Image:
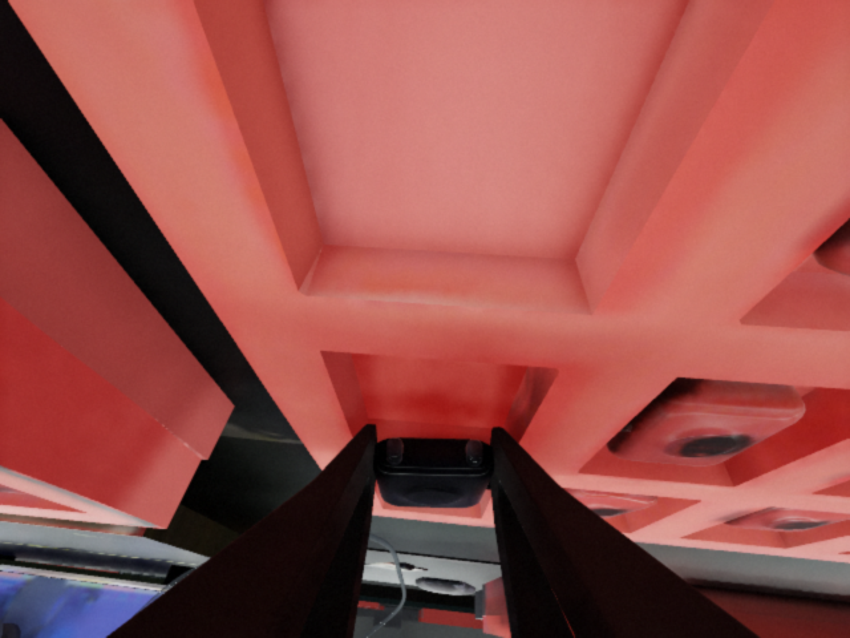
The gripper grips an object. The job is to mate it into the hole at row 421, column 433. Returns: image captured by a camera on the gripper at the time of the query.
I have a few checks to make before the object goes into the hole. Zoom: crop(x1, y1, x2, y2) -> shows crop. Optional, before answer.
crop(240, 210, 640, 610)
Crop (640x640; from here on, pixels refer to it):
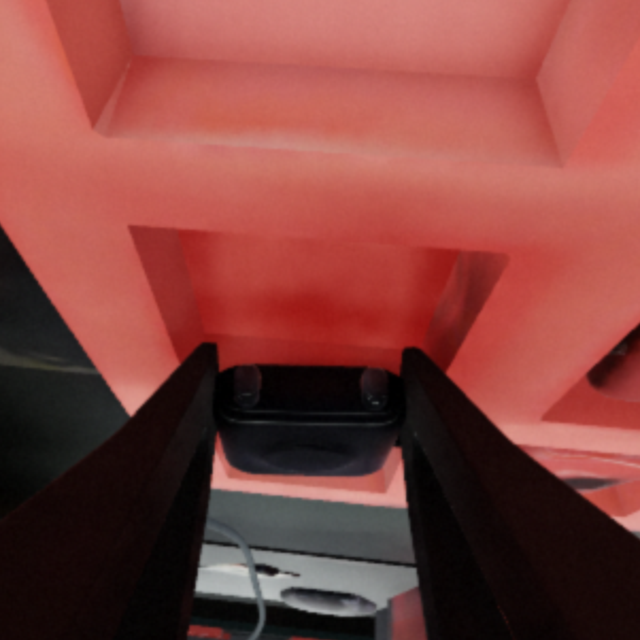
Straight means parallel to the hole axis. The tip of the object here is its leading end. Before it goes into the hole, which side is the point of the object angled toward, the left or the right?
It's angled toward the left.
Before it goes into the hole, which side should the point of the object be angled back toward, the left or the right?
It should be angled back toward the right.
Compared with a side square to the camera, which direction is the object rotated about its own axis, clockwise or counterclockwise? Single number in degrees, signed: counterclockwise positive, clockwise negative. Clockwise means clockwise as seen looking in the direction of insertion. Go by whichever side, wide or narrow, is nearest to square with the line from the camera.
-1
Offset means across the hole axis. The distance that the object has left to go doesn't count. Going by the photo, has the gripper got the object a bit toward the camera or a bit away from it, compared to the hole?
A bit away from the camera, 27.9 mm.
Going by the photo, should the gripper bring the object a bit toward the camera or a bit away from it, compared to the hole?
A bit toward the camera, 27.9 mm.
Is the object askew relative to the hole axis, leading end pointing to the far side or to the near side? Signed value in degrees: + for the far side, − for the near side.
+1
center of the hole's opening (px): (309, 338)
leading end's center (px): (307, 403)
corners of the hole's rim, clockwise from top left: (123, 220), (514, 251), (426, 411), (188, 389)
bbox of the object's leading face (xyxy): [210, 359, 410, 437]
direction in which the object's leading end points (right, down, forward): [0.02, -0.76, 0.65]
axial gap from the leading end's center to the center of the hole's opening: 1.4 mm
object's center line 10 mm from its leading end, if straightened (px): (303, 457)
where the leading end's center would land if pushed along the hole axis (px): (307, 396)
